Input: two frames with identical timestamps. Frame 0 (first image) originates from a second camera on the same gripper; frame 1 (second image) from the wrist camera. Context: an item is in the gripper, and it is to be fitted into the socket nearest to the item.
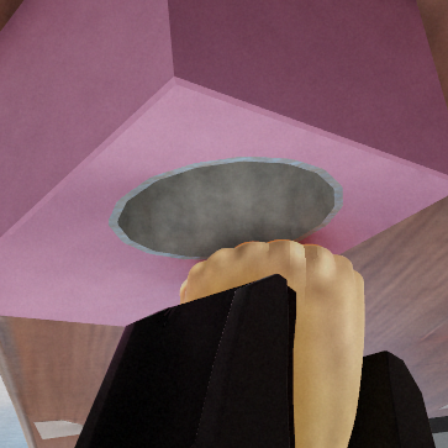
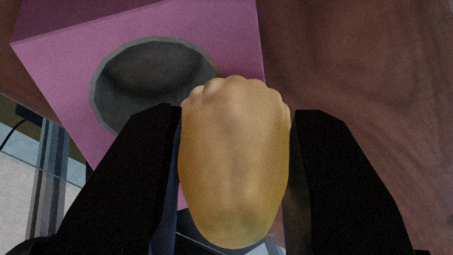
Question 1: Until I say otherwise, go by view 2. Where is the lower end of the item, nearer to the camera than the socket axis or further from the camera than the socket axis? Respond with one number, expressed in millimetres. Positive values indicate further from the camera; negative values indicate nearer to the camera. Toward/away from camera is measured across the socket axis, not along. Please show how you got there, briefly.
View 2: leading end at x=232, y=122, socket at x=158, y=96
View 1: leading end at x=273, y=289, socket at x=229, y=214
Let g be the gap along the axis, d the offset away from view 2's camera, and s the offset to the right in view 2
s ≈ 17.2 mm
In view 2 it looks 10.5 mm out along the axis: 0.61 g + 0.78 d - 0.11 s = 10.5
In view 1 it looks 13.7 mm out along the axis: 0.9 g + 0.33 d + 0.28 s = 13.7
Solving: g = 5.7 mm, d = 11.5 mm
Answer: +11.5
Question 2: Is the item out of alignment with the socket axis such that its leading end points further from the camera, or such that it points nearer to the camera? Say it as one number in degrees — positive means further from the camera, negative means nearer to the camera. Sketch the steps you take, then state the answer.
If it were straight, the item would be seen about 44° from end-on
It's seen about 39° from end-on
Its tail end leans 44 - 39 = 5° nearer to the camera, so its leading end points further from the camera
Answer: +5
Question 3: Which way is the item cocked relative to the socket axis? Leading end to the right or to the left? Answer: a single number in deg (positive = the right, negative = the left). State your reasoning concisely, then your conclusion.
Leading end at x=232, y=122
30 mm back along its center line: x=232, y=209
If it were straight, that would be at x=267, y=211
The difference has a component of 33.5 px to the left
At about 4.61 px/mm, that's 33.5 / 4.61 = 7.3 mm
Its tail end leans asin(7.3 / 30) = 14° that way, so its leading end points to the right
Answer: +14
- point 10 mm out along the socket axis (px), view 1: x=236, y=276
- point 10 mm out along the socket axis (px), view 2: x=162, y=121
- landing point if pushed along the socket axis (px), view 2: x=227, y=109
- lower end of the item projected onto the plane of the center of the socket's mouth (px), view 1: x=268, y=258
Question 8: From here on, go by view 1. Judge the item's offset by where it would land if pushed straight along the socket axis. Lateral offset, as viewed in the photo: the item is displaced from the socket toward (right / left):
Right
